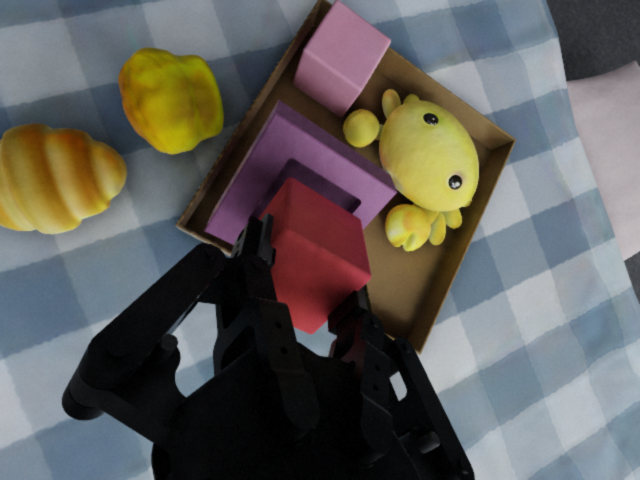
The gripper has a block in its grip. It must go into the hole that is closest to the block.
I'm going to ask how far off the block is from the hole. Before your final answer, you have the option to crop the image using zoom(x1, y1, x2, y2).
zoom(190, 80, 440, 330)
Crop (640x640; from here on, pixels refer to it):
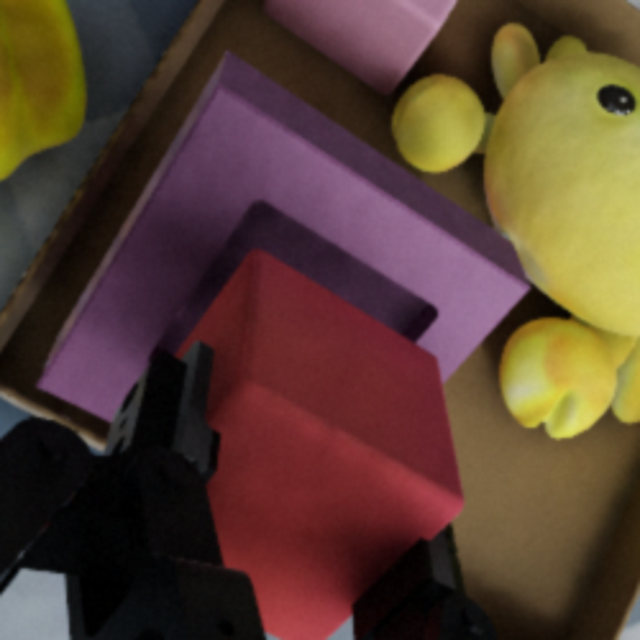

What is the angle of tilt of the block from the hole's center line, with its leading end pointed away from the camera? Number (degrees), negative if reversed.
0

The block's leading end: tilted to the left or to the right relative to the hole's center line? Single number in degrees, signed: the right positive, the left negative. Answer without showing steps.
-1

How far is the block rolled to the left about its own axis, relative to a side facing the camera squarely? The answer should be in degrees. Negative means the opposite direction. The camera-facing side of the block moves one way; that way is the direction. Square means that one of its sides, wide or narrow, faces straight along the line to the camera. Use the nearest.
-33

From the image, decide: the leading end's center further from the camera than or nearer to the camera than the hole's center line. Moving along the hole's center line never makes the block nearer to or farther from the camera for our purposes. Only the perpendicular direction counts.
Further

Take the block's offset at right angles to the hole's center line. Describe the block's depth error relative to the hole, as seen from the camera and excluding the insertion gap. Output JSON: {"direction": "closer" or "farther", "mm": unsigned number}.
{"direction": "farther", "mm": 4}

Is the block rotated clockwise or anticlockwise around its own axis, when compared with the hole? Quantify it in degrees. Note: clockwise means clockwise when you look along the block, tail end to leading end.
1° clockwise

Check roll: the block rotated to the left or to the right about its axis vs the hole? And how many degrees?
1° right

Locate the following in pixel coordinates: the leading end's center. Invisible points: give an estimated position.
(287, 380)

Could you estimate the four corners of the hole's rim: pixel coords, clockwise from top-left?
(256, 195), (443, 311), (319, 455), (143, 363)

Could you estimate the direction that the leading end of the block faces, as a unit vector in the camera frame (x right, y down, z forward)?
[-0.02, -0.59, 0.80]

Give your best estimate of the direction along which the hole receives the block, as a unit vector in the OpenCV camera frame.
[-0.01, -0.59, 0.81]

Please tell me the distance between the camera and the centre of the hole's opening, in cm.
21.9 cm

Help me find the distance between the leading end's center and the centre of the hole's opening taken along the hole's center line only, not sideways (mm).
12

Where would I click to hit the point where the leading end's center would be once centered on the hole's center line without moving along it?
(289, 366)

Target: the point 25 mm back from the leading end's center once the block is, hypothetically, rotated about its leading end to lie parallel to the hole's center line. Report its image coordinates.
(283, 448)

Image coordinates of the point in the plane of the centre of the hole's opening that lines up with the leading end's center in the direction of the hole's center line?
(288, 351)

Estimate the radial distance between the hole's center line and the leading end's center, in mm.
4
